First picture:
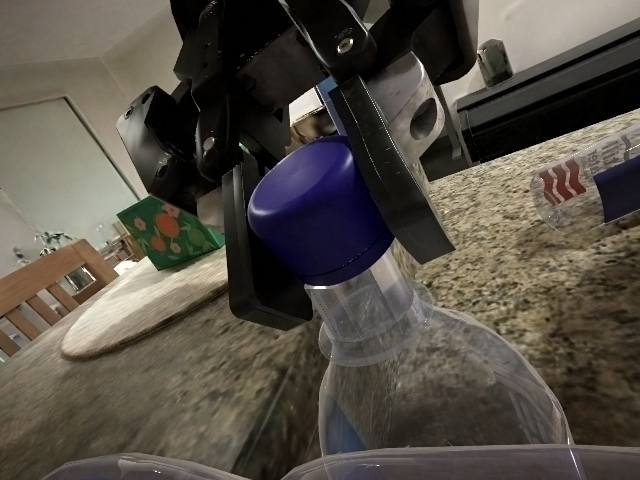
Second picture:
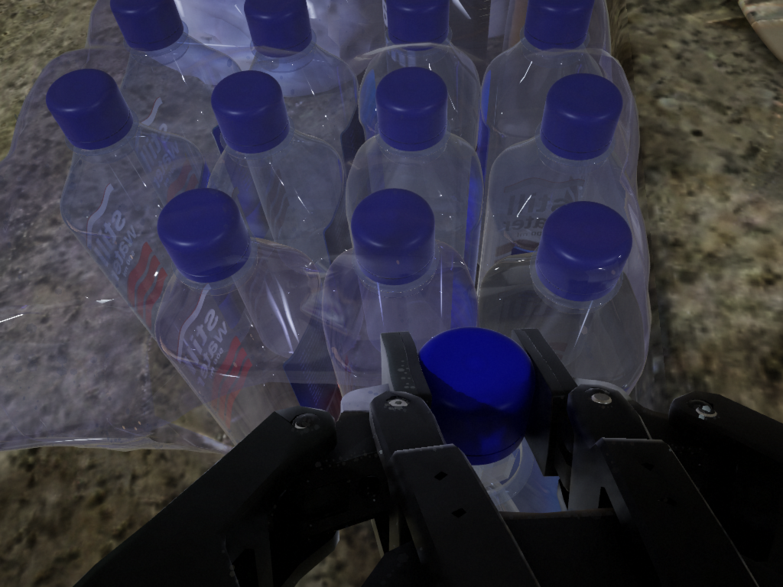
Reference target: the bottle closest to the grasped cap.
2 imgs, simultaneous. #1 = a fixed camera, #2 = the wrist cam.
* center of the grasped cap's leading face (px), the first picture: x=343, y=237
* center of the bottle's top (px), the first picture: x=342, y=260
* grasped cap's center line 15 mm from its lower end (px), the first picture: x=309, y=192
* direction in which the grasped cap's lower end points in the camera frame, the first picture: [0.53, 0.65, 0.54]
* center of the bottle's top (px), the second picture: x=480, y=426
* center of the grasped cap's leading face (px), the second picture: x=468, y=417
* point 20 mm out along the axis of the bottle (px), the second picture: x=485, y=395
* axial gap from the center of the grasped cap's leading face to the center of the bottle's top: 6 mm
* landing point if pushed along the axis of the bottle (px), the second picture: x=467, y=425
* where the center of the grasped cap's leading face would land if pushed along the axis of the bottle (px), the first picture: x=354, y=256

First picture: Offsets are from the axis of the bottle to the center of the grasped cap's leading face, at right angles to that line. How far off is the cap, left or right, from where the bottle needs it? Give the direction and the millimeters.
3 mm right

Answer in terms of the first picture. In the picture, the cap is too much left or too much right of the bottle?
Too much right

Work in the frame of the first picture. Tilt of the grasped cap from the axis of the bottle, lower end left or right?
right

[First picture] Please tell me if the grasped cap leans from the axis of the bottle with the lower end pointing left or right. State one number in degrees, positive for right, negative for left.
8

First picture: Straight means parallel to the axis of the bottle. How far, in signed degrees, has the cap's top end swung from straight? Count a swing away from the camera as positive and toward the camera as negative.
-15°

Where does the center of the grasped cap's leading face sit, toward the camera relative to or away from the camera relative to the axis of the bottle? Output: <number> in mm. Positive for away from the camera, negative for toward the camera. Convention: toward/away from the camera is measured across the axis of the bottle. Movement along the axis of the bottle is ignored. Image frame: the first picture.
-1

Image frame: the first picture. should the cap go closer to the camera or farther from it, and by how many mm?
farther from the camera, 1 mm
